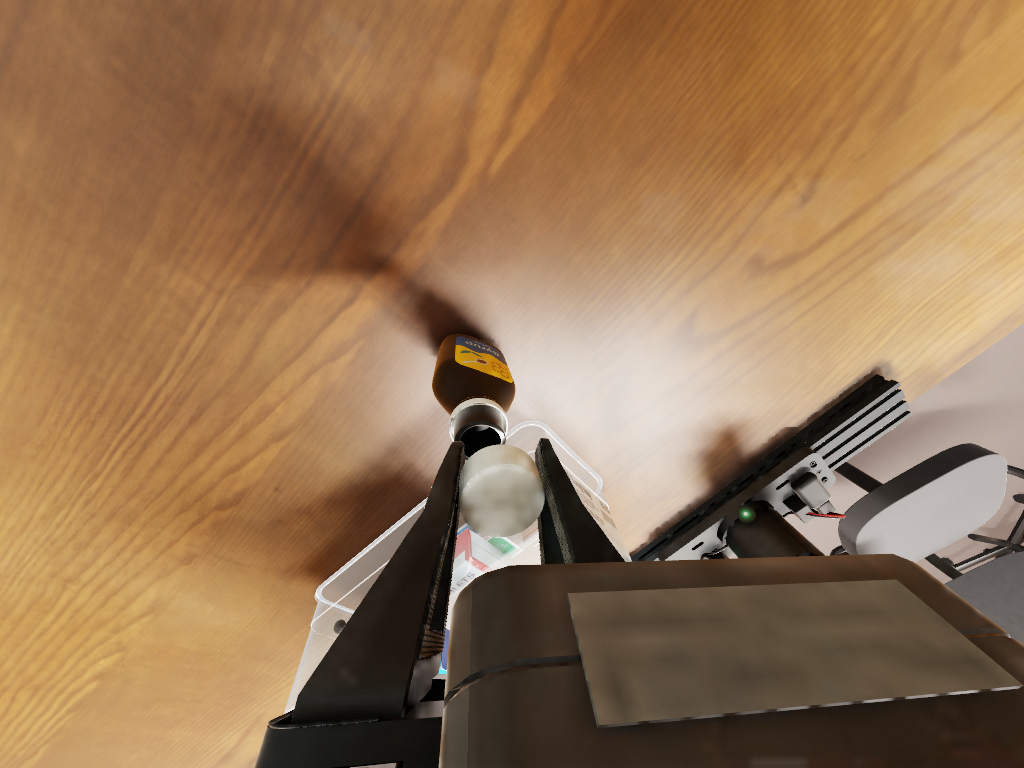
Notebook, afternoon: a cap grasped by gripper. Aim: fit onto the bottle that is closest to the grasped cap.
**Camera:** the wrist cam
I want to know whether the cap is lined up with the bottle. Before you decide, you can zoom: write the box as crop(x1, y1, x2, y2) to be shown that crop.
crop(410, 360, 600, 550)
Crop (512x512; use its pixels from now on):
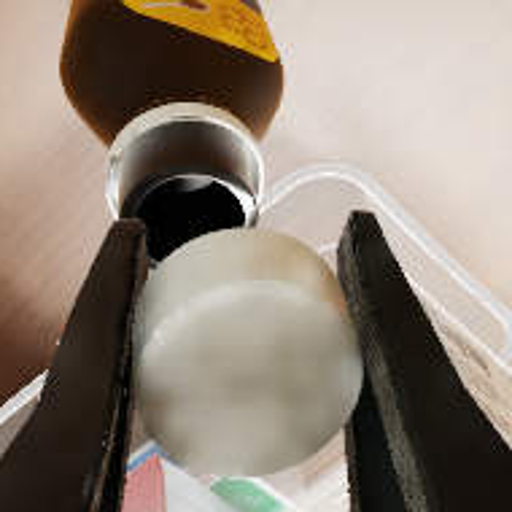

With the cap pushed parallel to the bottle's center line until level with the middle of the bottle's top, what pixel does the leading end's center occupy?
x=220, y=200

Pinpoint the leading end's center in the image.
x=240, y=324

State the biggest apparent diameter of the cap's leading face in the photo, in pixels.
215

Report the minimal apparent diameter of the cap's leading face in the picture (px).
187

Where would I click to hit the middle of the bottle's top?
x=189, y=223

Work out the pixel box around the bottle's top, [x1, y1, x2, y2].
[118, 164, 258, 279]

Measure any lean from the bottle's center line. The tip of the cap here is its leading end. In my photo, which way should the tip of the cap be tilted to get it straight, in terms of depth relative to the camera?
Toward the camera

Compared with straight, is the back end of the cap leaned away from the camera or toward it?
Toward the camera

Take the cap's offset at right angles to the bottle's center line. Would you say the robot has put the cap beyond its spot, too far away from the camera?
No

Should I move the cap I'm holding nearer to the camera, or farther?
I should move it farther.
